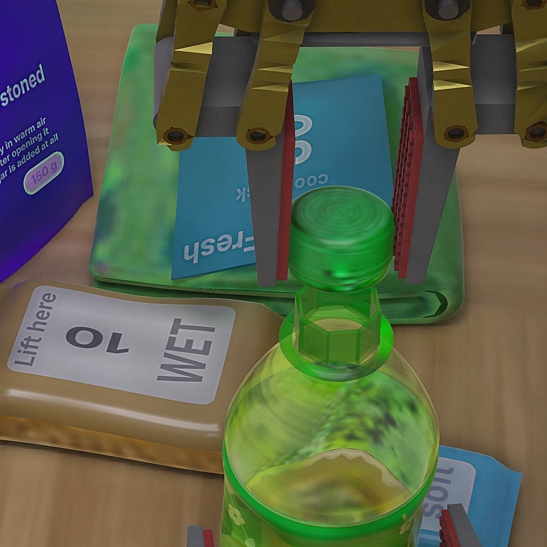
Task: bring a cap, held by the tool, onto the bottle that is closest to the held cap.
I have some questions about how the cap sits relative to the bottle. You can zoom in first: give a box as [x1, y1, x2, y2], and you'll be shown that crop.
[230, 160, 460, 390]
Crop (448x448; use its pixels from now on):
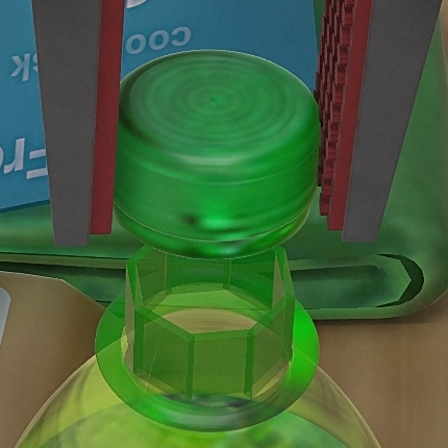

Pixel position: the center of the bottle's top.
[210, 279]

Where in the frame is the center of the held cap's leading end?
[209, 201]

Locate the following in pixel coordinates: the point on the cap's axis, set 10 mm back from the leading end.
[212, 142]

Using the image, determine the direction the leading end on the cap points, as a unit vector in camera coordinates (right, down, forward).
[-0.01, 0.81, 0.58]

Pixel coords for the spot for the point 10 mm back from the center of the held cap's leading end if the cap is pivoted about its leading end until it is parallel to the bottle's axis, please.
[212, 151]

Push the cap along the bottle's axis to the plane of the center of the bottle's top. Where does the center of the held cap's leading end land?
[206, 268]

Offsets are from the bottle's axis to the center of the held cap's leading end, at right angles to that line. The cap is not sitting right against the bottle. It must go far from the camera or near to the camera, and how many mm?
Near to the camera, by 2.2 mm.

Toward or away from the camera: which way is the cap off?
Away from the camera

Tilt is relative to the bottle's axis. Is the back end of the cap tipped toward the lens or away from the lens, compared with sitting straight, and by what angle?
Away from the lens, 10°

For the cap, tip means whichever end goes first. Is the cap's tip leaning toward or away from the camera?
It's leaning toward the camera.
